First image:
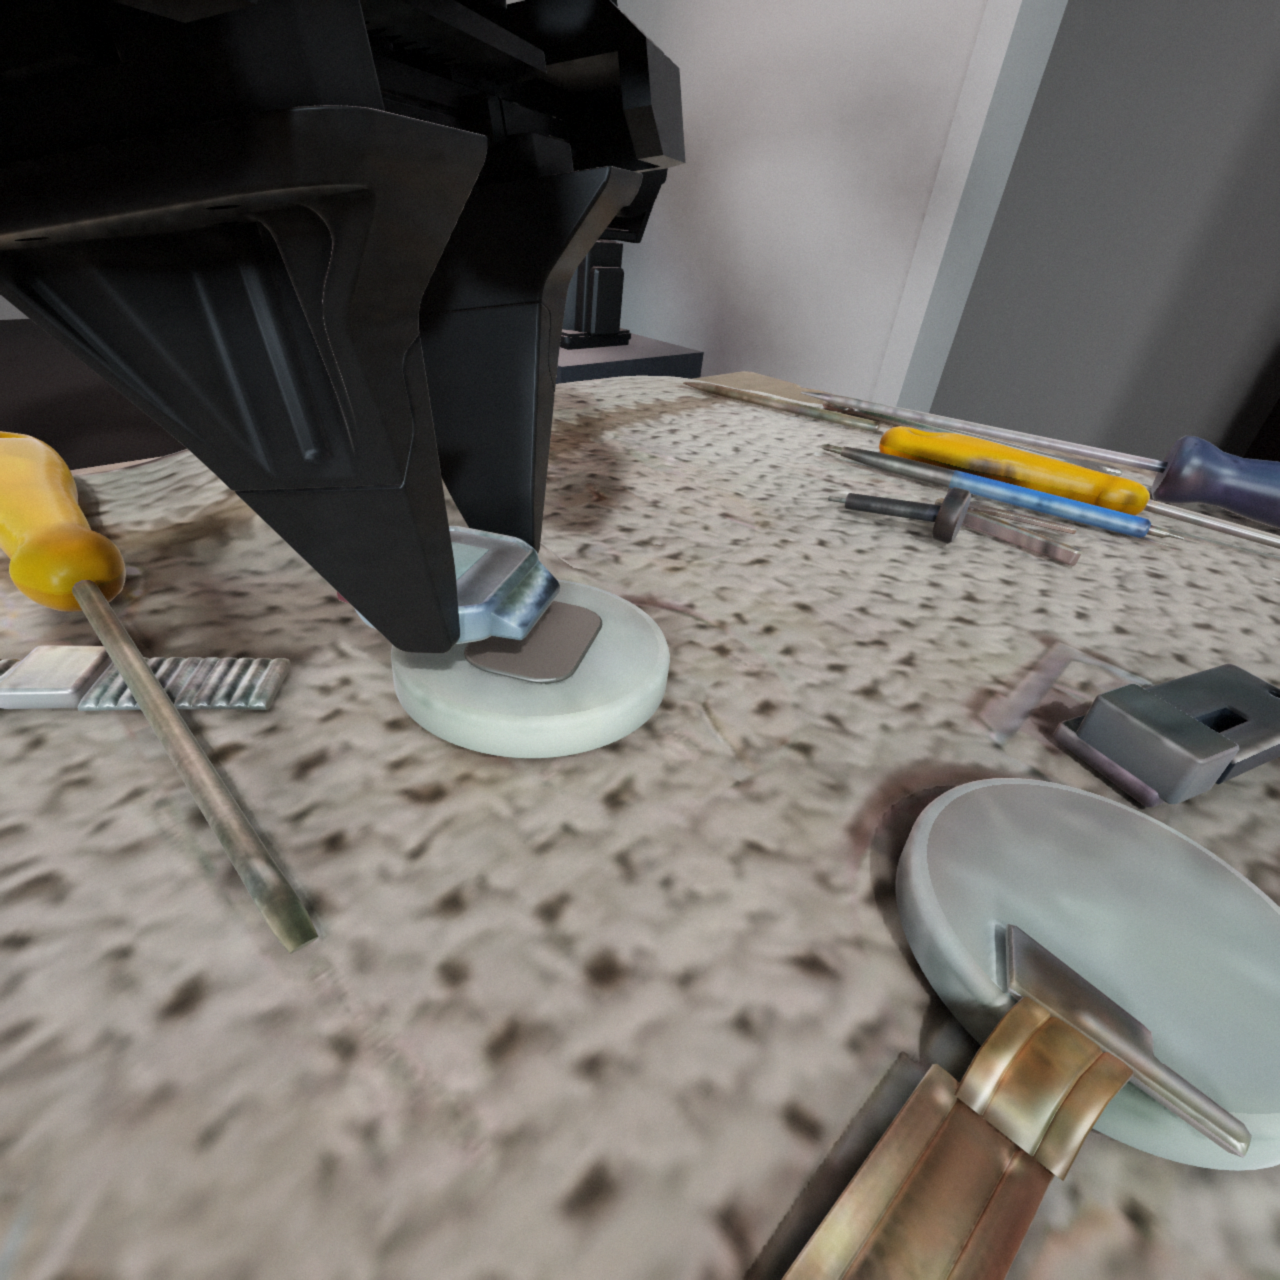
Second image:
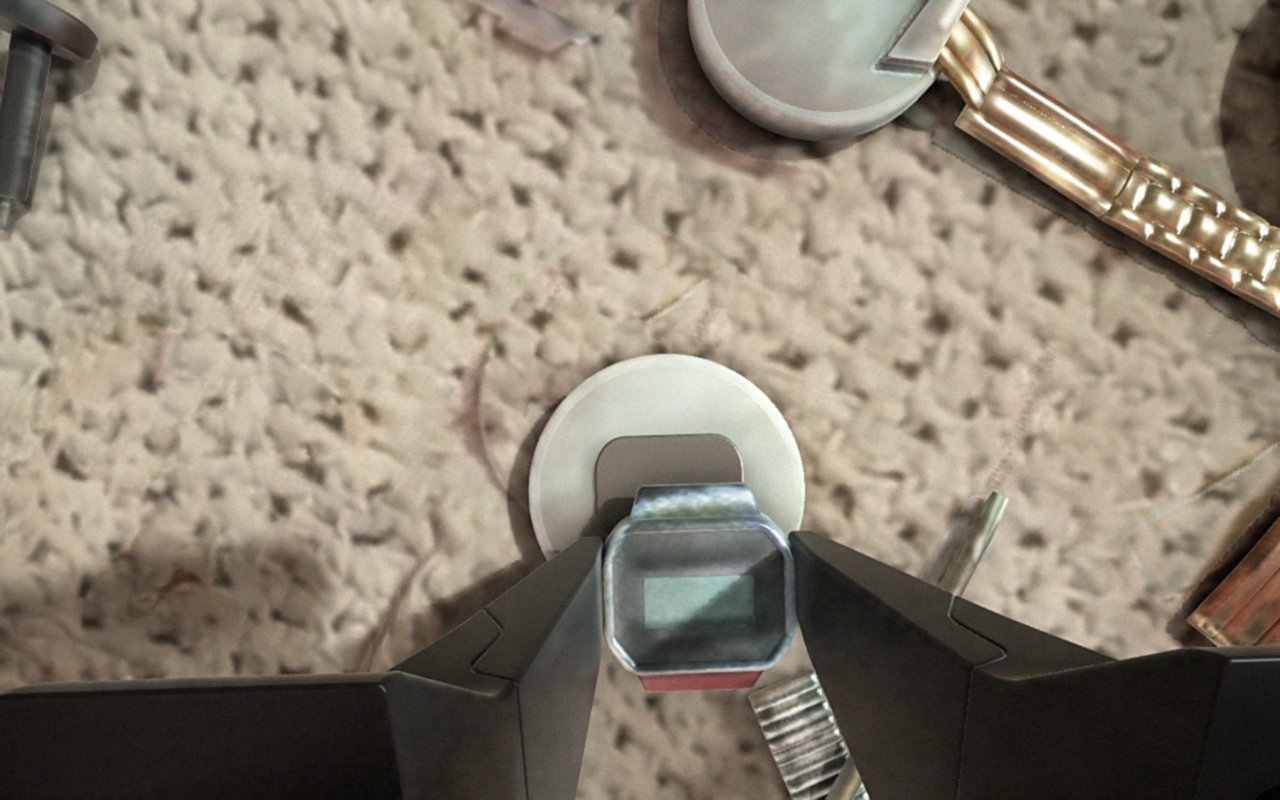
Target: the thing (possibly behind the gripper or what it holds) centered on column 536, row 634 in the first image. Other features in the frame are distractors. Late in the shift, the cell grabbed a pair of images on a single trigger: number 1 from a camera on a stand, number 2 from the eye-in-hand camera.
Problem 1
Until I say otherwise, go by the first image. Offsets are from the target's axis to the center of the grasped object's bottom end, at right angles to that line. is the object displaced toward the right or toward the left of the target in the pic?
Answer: toward the left
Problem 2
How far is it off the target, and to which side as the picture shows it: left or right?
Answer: 16.6 mm to the left
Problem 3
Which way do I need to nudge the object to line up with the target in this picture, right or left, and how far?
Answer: Right, 16.6 mm
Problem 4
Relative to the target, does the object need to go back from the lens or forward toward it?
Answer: Forward toward the lens, 3.1 mm.
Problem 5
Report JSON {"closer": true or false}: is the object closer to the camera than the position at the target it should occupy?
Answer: {"closer": false}
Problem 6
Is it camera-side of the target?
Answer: No.
